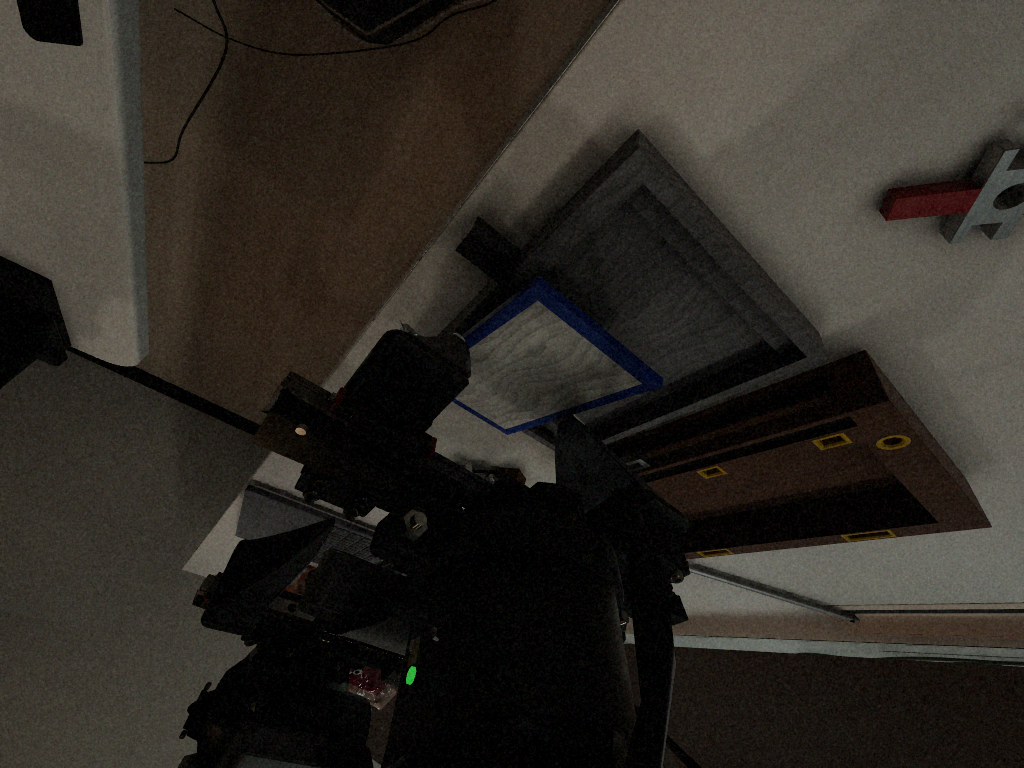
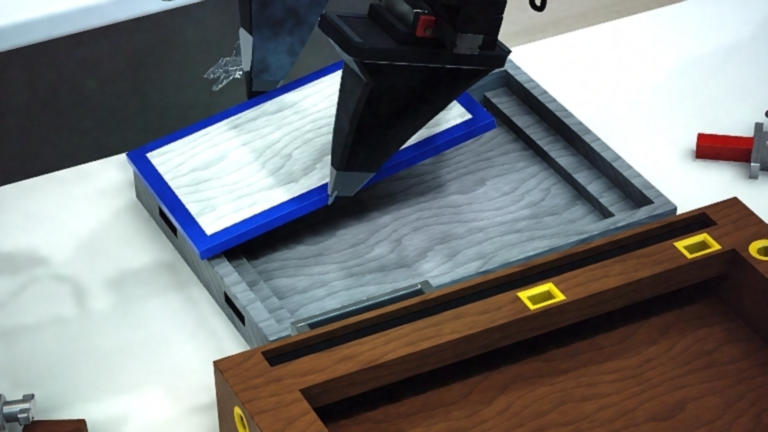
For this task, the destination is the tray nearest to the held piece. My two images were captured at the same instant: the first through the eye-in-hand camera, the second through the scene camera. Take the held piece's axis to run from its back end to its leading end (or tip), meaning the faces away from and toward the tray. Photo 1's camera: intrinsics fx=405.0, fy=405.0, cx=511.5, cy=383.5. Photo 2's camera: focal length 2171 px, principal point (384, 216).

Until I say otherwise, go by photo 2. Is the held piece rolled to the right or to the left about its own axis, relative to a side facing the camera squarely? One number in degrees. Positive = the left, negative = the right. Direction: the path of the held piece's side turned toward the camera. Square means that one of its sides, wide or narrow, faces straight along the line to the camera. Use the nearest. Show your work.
Across its leading end, its midline runs from (163, 210) to (450, 84)
Square to the camera, that would run from (152, 184) to (466, 108)
So it's rolled about 17° to the right
So: -17
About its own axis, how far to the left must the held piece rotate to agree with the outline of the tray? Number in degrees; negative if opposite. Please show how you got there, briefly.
Across its leading end, its midline runs from (163, 210) to (450, 84)
Matched to the tray, that would run from (164, 211) to (449, 83)
So it's rolled about 1° to the left
So: -1
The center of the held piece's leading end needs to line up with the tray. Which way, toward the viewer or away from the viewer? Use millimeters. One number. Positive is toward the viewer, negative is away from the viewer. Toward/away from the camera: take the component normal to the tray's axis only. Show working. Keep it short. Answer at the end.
Photo 2: leading end at (309, 146), tray at (401, 186)
Photo 1: leading end at (520, 373), tray at (592, 365)
Let g be the gap along the axis, d the offset away from photo 2's camera, and s the offset to the right in photo 2
s ≈ -32.8 mm
In photo 2 it looks 15.8 mm out along the axis: 0.83 g + 0.55 d + 0.01 s = 15.8
In photo 1 it looks 7.5 mm out along the axis: 0.74 g - 0.62 d - 0.26 s = 7.5
Solving: g = 10.2 mm, d = 13.9 mm
So: 13.9
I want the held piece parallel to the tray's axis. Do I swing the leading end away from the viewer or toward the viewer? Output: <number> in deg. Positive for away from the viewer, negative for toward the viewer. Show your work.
If it were straight, the held piece would be seen about 58° from end-on
It's seen about 55° from end-on
Its back end leans 58 - 55 = 3° toward the viewer, so its leading end points away from the viewer
So: -3
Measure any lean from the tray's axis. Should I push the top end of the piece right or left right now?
Right
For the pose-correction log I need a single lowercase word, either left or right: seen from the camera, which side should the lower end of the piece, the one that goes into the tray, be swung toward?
left
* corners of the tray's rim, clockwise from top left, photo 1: (433, 372), (643, 181), (808, 357), (568, 454)
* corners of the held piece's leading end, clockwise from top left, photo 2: (128, 163), (406, 42), (497, 128), (202, 261)
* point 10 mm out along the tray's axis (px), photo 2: (401, 163)
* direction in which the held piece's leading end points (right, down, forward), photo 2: [0.17, 0.77, 0.61]
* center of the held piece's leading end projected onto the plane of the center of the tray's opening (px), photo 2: (311, 169)
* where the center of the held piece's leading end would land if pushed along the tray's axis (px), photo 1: (523, 359)
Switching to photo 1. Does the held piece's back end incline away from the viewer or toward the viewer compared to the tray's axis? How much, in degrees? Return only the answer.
away, 7°
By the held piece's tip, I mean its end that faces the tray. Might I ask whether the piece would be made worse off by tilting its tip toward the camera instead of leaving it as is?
Yes
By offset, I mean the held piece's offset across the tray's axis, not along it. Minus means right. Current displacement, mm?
35.4 mm
